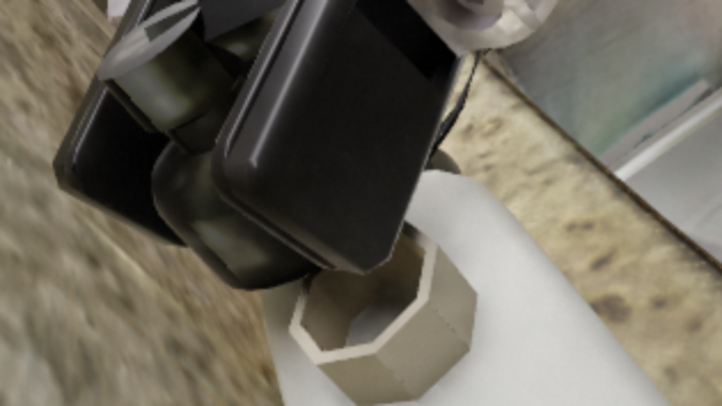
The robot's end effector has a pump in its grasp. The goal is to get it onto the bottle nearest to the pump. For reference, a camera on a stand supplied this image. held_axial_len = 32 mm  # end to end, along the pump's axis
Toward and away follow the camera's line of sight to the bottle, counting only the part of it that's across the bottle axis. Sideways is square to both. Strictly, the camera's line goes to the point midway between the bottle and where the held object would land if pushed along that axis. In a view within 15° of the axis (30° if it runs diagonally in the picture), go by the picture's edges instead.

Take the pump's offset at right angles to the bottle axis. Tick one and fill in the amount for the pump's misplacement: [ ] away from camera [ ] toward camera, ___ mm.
Away from camera, 14.7 mm
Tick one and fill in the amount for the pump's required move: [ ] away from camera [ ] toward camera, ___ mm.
Toward camera, 14.7 mm
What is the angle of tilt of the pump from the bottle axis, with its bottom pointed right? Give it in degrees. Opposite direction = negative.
-1
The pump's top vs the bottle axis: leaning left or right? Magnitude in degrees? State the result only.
1 degree right
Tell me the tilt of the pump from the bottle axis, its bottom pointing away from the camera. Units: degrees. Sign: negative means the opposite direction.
0
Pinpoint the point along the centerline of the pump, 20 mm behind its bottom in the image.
(203, 105)
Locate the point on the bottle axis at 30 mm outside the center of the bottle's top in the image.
(193, 101)
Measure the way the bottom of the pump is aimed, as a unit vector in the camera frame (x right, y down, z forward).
[0.56, 0.71, 0.43]
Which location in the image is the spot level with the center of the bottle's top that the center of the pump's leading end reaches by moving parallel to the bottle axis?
(314, 234)
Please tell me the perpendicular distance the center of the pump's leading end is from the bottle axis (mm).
14.7
